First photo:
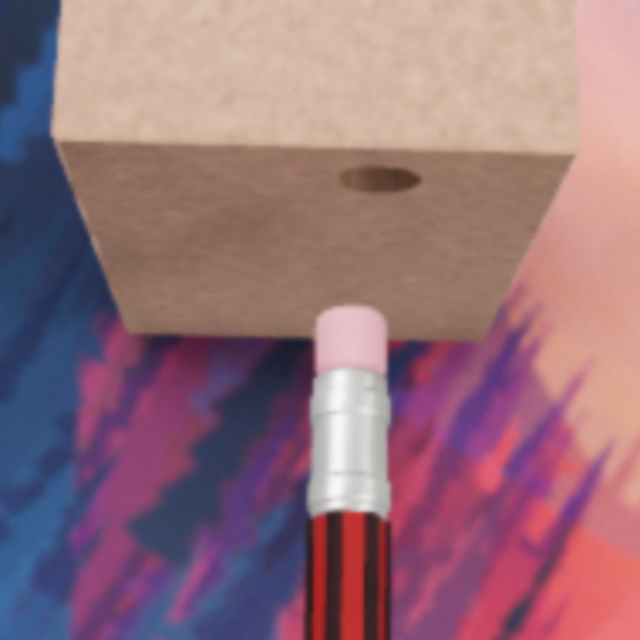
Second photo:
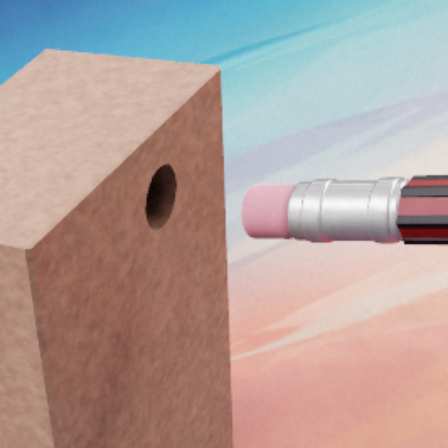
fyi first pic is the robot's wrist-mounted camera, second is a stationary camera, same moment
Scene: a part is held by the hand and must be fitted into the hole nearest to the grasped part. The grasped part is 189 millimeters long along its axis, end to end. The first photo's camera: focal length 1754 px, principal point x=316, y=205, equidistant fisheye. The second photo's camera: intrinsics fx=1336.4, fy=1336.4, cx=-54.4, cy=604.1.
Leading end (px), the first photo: x=351, y=316
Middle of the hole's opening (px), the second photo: x=161, y=197
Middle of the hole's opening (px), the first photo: x=377, y=179
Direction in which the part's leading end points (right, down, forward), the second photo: [-0.77, -0.17, 0.61]
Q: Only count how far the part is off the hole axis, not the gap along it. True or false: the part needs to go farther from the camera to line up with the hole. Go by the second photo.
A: True
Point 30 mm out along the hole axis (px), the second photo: x=361, y=228
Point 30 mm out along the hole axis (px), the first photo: x=374, y=458
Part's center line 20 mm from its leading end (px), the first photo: x=349, y=501
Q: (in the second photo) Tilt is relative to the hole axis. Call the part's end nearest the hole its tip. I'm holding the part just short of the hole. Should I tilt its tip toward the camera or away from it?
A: Toward the camera.
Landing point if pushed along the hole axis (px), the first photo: x=353, y=174
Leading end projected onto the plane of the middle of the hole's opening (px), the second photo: x=151, y=196
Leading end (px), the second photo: x=251, y=211
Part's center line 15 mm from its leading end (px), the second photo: x=356, y=210
